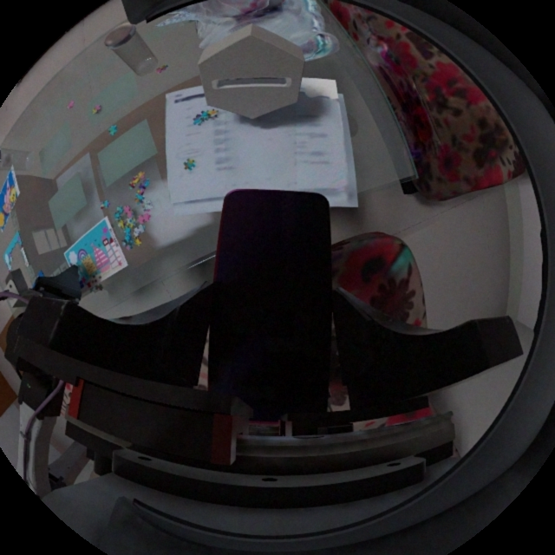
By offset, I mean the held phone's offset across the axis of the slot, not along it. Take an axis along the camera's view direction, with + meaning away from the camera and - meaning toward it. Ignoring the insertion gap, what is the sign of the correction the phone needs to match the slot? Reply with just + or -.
+

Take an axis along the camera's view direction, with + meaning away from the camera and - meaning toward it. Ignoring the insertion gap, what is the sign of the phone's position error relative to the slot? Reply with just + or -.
-

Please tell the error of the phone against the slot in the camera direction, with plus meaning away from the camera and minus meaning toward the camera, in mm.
-10.0 mm

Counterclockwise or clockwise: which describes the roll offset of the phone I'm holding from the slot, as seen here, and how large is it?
Counterclockwise, 2°.

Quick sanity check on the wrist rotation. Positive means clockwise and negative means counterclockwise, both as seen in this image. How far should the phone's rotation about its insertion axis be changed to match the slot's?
2°

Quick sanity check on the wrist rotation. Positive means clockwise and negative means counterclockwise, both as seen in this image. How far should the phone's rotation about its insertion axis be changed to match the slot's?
2°

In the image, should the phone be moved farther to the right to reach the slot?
No

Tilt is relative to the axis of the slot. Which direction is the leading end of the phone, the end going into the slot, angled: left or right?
right

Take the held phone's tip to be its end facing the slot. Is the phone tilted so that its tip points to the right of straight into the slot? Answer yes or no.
yes

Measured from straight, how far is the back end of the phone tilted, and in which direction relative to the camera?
5°, toward the camera

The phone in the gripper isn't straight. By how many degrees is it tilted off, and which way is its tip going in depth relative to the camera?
5°, tip away from the camera

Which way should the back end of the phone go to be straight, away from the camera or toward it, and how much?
Away from the camera, 5 degrees.
